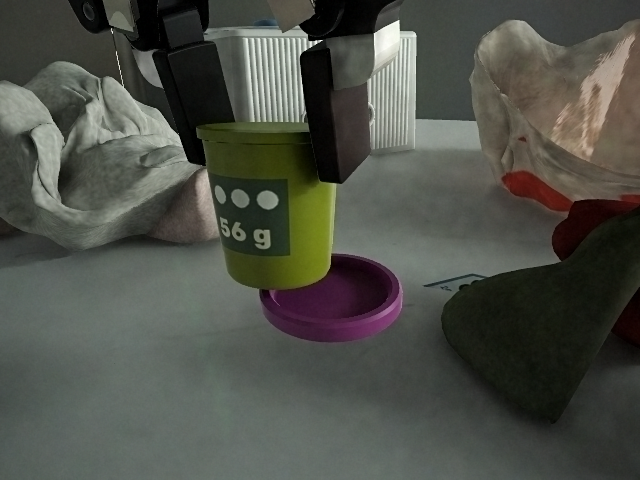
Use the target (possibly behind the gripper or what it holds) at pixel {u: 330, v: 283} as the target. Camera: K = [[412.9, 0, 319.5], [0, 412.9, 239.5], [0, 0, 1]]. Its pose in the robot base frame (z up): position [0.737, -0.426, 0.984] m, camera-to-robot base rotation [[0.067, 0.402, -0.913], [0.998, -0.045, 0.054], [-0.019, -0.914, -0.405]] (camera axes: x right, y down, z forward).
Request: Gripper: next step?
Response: Swing the gripped tub's tail end 4.4° nearer to the camera, pivoting on its lower end. Move the gripped tub 18.0 mm to the right and 6.3 mm nearer to the camera. Then push it straight in.
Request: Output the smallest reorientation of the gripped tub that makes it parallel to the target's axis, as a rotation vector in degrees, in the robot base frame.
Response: [2, 4, 0]
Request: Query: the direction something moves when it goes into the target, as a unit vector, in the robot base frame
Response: [0.00, 0.00, -1.00]
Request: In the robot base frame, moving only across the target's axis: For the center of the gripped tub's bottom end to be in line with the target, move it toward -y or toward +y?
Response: +y
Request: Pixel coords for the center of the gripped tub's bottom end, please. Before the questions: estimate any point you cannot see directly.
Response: [279, 267]
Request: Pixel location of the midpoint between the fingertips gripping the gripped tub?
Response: [274, 168]
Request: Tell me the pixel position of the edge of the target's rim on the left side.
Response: [269, 285]
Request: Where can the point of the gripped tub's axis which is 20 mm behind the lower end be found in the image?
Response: [277, 214]
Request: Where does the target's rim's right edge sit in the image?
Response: [390, 280]
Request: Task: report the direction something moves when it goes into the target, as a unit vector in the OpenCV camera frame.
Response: [0.02, 0.91, 0.40]
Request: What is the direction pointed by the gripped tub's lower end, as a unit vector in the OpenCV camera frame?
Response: [-0.01, 0.94, 0.33]
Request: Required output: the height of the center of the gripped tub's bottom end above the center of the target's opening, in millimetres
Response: 3.7
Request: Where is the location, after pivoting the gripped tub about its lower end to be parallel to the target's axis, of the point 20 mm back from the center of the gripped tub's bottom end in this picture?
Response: [275, 215]
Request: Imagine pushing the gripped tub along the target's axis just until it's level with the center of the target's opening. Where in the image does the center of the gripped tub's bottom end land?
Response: [279, 276]
